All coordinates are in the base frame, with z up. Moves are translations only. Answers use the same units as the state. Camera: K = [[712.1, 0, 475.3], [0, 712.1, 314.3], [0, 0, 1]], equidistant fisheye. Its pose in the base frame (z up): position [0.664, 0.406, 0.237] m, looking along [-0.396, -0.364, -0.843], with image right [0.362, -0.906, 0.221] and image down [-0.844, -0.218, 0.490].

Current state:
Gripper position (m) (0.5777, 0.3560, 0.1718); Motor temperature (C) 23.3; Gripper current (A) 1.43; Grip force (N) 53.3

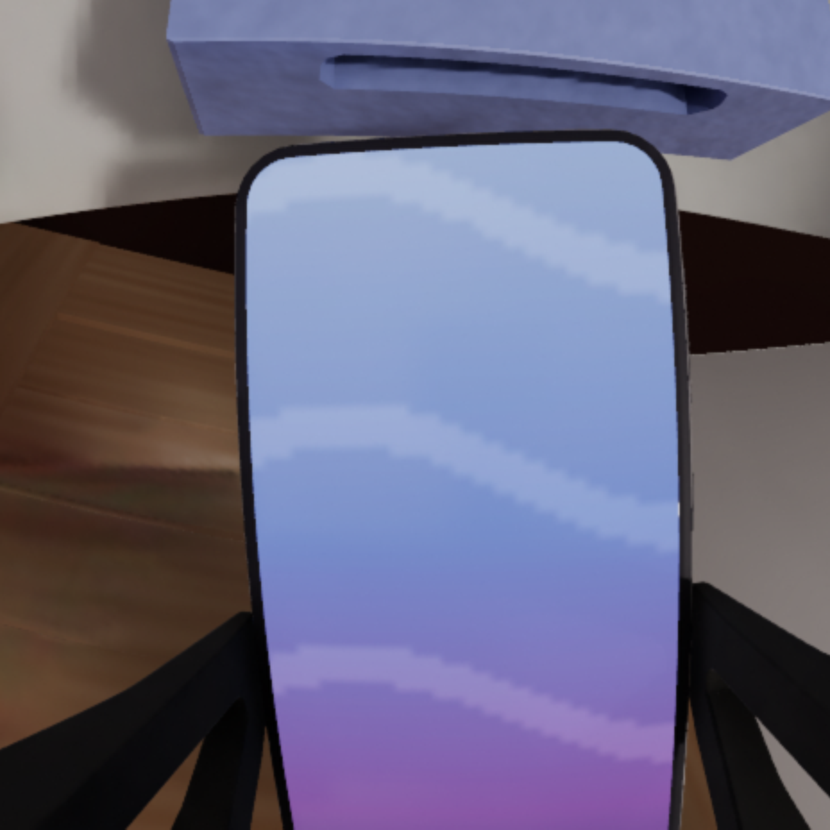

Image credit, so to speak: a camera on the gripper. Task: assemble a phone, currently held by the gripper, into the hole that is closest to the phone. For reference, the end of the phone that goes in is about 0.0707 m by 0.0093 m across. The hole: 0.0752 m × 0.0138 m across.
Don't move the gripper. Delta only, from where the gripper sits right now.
(0.0000, 0.0000, 0.0000)
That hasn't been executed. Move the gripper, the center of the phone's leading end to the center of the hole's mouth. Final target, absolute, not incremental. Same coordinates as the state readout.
(0.5895, 0.3421, 0.1614)
